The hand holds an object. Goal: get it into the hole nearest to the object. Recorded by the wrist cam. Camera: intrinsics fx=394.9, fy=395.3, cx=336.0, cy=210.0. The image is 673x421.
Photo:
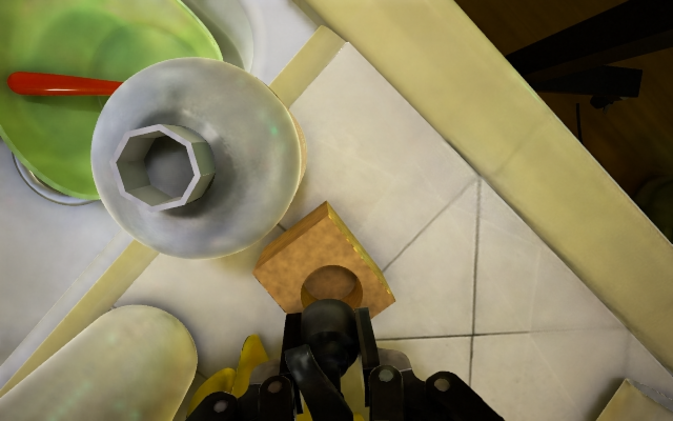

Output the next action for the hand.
Tilt the object's tail end 16.2° closer to the camera, pivoting on its leading end. Shift the object 3.0 mm right and 5.7 mm closer to the camera. Then guide it straight in.
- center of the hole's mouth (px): [331, 295]
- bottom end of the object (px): [327, 320]
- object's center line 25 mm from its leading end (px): [330, 361]
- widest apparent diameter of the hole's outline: 62 px
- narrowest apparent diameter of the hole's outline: 58 px
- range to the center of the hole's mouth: 20.9 cm
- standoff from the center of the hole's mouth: 16.6 mm
